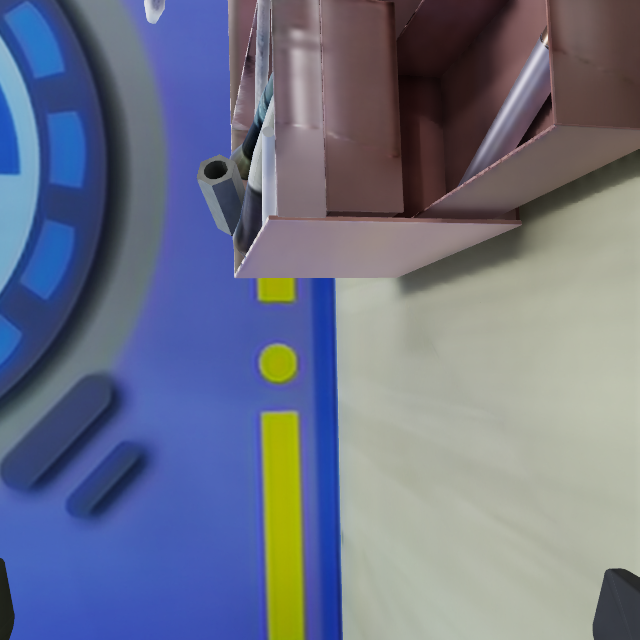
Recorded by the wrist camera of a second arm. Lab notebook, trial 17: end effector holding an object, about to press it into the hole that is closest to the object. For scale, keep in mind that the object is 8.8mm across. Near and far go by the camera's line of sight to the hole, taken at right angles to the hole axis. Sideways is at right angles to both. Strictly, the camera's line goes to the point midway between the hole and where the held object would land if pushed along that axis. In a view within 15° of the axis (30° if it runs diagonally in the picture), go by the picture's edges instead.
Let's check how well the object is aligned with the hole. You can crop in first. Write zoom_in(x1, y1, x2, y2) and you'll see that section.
zoom_in(50, 0, 310, 260)
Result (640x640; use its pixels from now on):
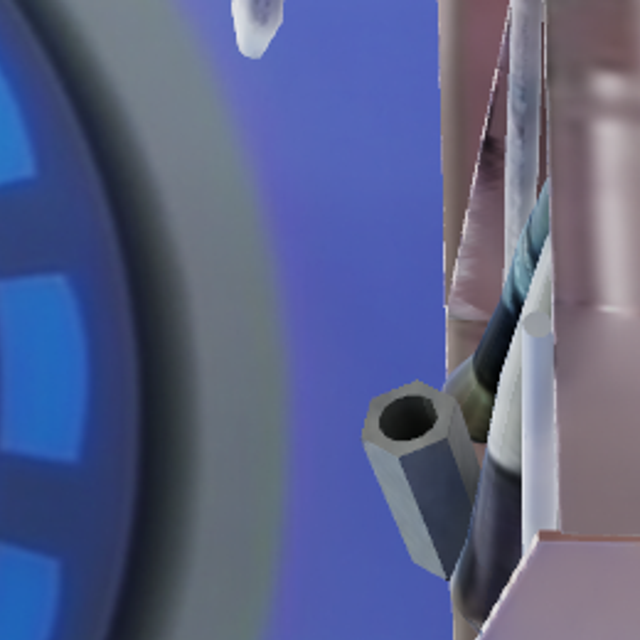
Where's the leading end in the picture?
(250, 52)
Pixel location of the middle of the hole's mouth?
(408, 417)
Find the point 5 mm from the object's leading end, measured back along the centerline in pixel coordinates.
(254, 26)
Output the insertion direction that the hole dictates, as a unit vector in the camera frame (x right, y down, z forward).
[0.12, 0.49, 0.86]
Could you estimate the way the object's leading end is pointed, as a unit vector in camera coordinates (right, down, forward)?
[-0.34, 0.56, 0.75]
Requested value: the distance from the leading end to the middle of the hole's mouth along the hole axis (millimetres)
94.6
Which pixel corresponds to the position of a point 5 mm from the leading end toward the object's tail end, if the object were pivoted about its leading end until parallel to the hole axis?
(240, 26)
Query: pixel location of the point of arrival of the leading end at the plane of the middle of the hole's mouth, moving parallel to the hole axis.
(394, 417)
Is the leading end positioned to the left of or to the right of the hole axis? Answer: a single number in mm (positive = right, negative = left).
-3.0
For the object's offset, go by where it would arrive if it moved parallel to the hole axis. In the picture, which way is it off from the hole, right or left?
left
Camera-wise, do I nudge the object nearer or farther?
nearer
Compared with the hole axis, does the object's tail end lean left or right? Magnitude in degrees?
28 deg right
